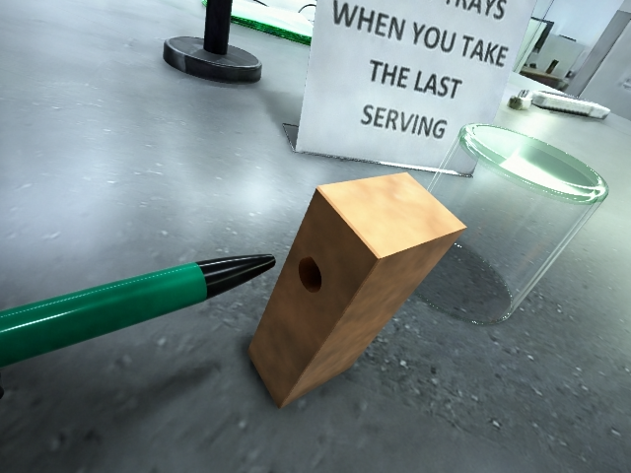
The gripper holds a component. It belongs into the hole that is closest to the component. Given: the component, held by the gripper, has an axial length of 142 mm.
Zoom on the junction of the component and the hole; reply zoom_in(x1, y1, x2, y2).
zoom_in(110, 120, 360, 370)
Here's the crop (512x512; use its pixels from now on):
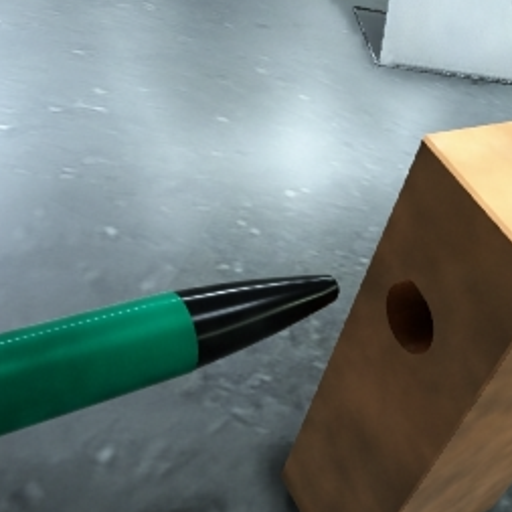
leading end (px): [332, 287]
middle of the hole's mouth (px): [409, 316]
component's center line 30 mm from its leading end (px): [112, 351]
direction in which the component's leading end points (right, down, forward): [0.74, -0.20, 0.64]
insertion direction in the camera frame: [0.77, -0.20, 0.61]
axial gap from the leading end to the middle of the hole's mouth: 9.6 mm
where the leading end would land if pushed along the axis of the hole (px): [388, 271]
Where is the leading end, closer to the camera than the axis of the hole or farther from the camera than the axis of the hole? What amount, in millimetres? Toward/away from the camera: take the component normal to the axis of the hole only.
farther, 1.6 mm
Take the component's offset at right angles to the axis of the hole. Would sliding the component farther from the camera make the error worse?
Yes
